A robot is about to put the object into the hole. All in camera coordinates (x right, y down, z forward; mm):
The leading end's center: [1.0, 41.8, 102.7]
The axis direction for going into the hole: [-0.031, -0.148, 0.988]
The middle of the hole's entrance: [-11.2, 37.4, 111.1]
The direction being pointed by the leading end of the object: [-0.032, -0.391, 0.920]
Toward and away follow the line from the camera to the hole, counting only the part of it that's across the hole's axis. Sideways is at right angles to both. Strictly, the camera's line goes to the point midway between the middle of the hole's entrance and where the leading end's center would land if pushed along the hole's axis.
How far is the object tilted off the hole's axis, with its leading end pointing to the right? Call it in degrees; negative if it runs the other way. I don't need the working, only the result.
-1

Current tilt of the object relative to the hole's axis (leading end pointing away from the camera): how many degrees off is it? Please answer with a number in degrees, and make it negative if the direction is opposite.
-14

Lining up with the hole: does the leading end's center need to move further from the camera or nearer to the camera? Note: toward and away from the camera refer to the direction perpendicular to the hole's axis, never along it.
Nearer

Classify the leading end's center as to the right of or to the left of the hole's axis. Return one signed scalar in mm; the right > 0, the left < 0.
+12.0
